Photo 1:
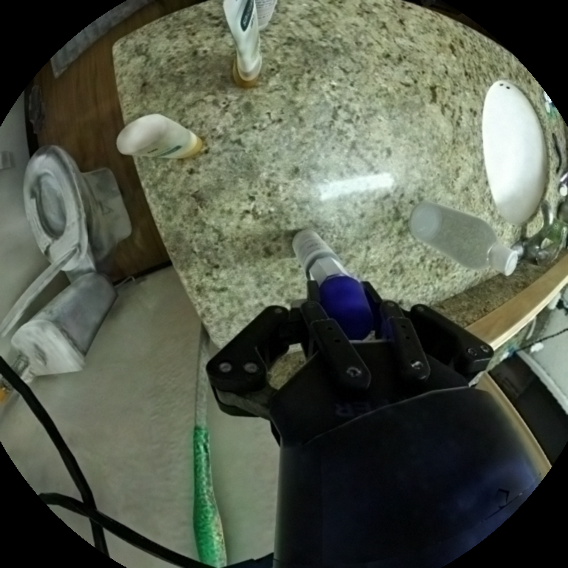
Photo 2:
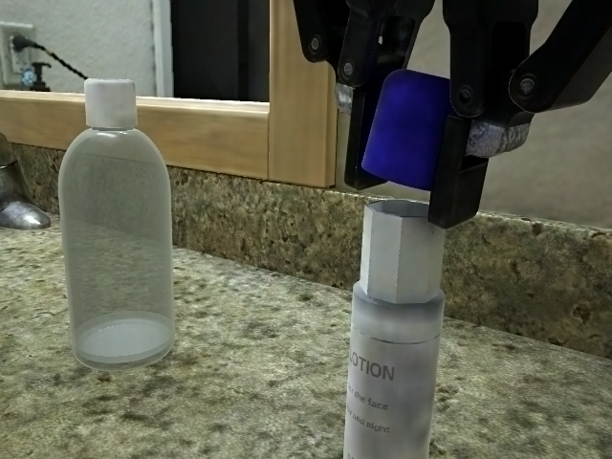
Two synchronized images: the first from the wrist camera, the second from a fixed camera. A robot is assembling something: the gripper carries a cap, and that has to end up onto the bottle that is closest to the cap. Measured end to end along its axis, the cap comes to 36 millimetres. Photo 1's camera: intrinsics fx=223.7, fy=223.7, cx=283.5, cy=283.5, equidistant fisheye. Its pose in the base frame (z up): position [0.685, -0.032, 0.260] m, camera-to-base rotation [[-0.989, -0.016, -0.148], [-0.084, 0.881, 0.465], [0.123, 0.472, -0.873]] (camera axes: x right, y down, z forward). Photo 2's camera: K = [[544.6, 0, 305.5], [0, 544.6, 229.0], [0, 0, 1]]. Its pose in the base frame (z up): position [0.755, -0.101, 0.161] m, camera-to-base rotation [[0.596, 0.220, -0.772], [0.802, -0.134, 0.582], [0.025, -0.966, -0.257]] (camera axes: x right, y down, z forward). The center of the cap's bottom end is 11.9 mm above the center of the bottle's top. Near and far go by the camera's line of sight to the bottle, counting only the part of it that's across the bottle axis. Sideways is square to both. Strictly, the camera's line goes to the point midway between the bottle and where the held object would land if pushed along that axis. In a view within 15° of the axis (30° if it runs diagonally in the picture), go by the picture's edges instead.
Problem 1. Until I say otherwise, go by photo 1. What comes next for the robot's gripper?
Tilt the cap's tail end 11.4° right, pivoting on its leading end. Shift the cap 1.9 mm away from the camera. Then push it straight on.
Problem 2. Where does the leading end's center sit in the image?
(339, 296)
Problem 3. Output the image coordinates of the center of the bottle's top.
(336, 290)
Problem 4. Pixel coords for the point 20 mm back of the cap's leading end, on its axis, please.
(344, 315)
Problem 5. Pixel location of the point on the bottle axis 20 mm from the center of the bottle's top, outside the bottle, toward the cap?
(345, 304)
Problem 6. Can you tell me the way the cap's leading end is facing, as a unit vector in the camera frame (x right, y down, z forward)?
[0.05, -0.56, 0.83]
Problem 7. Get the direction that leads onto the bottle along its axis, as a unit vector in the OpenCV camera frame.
[-0.12, -0.47, 0.87]
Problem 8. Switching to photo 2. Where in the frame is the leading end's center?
(409, 176)
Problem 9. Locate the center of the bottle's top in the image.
(405, 207)
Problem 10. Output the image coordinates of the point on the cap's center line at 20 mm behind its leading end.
(425, 122)
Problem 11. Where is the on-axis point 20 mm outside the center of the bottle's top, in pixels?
(409, 154)
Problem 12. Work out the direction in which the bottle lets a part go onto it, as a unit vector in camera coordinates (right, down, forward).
[-0.02, 0.97, 0.26]
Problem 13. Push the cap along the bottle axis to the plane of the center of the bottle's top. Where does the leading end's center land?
(407, 208)
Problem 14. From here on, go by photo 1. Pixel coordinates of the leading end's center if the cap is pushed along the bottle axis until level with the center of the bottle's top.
(334, 288)
